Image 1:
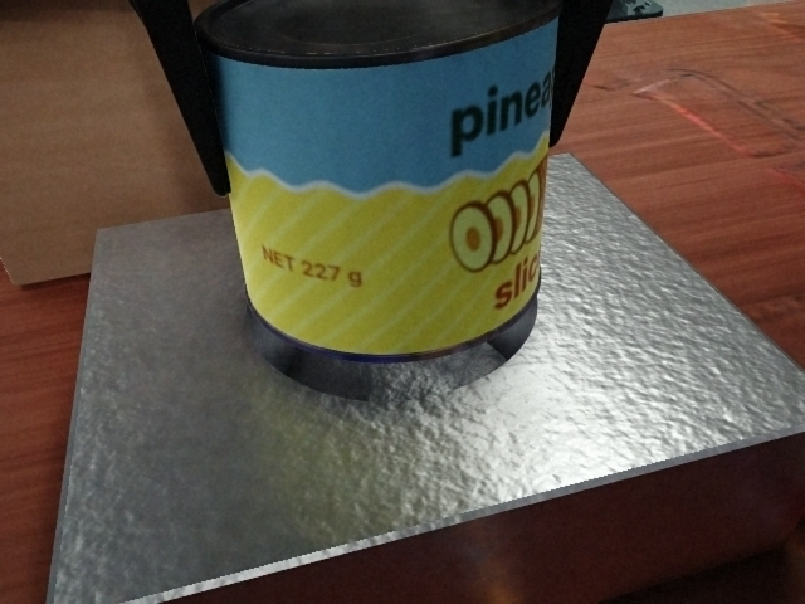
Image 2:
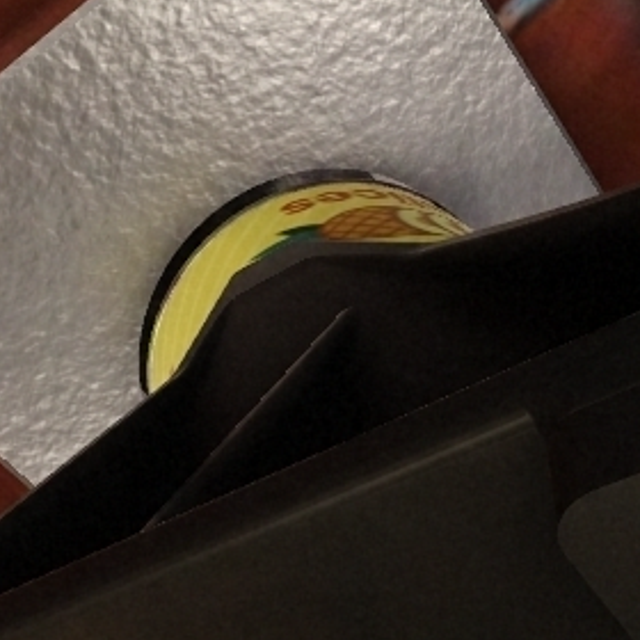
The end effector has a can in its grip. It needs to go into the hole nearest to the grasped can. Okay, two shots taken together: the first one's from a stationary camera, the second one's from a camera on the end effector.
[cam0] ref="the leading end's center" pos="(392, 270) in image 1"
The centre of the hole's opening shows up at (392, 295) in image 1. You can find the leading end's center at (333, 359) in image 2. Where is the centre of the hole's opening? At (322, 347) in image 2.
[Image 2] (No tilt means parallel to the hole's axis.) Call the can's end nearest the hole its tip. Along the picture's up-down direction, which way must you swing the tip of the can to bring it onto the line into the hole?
Downward

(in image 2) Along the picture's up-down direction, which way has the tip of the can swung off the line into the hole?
Upward

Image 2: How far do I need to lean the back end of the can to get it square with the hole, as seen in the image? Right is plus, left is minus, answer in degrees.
3°

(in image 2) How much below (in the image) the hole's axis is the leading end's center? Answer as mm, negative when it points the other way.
-0.4

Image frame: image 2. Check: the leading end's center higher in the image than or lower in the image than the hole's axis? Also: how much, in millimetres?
Higher, 0.4 mm
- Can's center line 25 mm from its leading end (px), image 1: (387, 164)
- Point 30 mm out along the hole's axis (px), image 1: (385, 177)
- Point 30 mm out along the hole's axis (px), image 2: (388, 415)
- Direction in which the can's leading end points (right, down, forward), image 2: [-0.28, -0.32, 0.91]
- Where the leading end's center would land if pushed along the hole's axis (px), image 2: (320, 345)
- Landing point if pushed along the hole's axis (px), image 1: (394, 295)
